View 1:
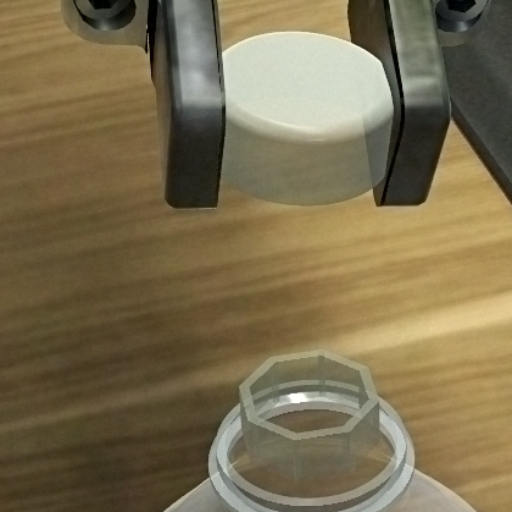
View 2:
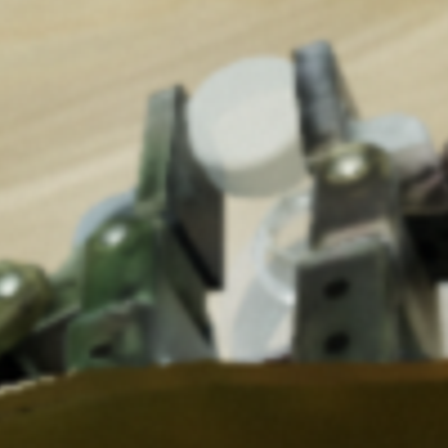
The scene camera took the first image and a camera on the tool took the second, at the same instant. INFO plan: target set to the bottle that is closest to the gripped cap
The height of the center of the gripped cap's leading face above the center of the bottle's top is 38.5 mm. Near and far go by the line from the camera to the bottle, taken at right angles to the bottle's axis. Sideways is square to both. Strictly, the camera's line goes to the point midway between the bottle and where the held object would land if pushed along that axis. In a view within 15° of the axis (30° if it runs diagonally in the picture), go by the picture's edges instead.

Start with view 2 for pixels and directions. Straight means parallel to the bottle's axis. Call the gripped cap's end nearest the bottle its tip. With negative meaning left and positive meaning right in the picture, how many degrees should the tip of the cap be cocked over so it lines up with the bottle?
-5°
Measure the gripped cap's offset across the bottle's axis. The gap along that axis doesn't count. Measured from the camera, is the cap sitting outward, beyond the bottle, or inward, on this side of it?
Inward
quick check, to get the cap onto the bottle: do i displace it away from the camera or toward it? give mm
away from the camera, 4.5 mm
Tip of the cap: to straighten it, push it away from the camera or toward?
Away
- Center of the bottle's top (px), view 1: (308, 393)
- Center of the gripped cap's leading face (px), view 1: (296, 149)
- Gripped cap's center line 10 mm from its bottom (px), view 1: (302, 86)
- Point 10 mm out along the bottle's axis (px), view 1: (307, 338)
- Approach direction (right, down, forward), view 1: [-0.02, 0.83, 0.56]
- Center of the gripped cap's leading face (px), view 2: (266, 142)
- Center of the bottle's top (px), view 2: (305, 221)
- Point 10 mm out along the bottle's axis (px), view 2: (295, 198)
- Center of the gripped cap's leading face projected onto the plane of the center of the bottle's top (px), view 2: (310, 239)
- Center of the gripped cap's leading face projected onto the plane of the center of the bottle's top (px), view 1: (304, 373)
